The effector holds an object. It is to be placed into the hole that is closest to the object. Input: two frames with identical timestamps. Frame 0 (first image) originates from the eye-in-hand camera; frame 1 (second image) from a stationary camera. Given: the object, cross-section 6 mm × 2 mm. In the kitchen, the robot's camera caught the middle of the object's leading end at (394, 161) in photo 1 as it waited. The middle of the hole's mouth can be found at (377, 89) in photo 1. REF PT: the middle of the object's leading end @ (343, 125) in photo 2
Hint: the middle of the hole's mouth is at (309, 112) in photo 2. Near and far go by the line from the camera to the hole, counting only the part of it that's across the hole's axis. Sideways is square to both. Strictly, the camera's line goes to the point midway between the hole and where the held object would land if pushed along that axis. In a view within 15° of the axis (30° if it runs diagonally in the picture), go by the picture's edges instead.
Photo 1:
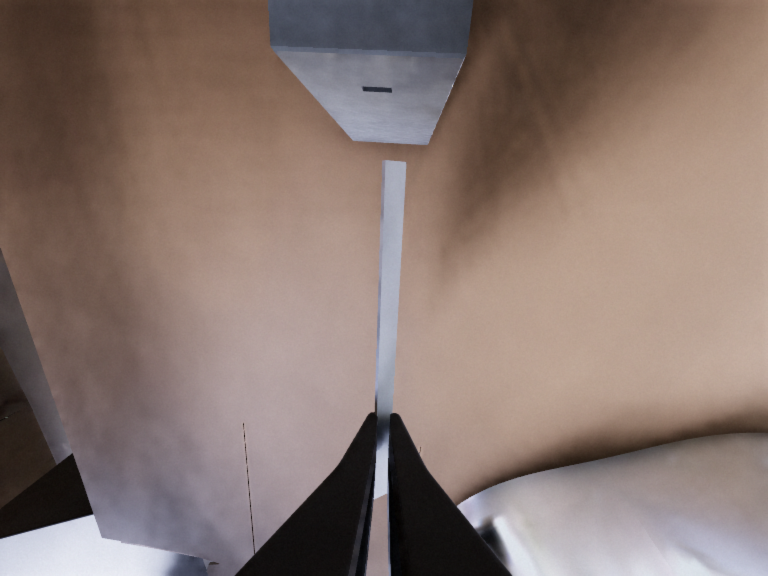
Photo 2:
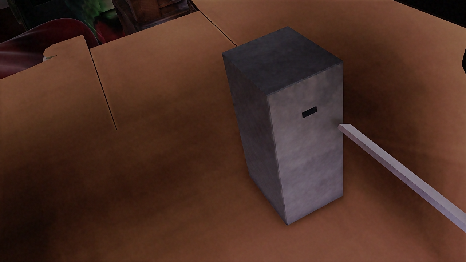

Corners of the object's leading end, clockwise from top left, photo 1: (382, 160), (385, 160), (406, 162), (402, 162)
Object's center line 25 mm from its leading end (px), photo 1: (390, 257)
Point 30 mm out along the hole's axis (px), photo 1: (371, 217)
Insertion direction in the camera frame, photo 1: [0.06, -0.95, -0.31]
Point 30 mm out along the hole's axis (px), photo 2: (356, 152)
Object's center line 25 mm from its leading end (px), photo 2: (390, 163)
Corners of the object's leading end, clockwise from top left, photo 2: (339, 123), (349, 123), (347, 128), (337, 128)
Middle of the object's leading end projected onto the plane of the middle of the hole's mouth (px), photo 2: (320, 106)
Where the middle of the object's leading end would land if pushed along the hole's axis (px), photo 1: (399, 90)
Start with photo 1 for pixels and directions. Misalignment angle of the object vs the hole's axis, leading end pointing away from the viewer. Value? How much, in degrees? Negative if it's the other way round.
-1
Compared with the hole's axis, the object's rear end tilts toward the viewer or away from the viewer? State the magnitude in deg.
Away, 1°
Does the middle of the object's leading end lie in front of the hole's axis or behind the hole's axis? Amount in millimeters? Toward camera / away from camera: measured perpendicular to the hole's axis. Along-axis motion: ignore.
In front, 0.6 mm
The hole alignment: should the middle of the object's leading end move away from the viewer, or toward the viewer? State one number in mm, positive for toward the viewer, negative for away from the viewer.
-0.6
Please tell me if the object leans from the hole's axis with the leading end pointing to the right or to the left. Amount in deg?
Left, 2°
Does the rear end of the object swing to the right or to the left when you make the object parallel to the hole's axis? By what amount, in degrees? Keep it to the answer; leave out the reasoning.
Left, 2°
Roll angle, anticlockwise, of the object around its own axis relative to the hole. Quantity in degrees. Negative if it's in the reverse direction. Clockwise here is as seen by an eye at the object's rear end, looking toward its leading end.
-29
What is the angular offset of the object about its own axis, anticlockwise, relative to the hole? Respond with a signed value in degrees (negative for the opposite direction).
-29
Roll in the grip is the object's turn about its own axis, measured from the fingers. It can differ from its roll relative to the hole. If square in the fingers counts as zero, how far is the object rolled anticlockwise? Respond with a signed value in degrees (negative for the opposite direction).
-27
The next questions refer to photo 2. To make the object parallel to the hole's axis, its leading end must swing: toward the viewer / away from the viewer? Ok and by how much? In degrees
Away, 2°
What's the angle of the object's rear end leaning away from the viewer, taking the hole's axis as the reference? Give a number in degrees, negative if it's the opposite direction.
2
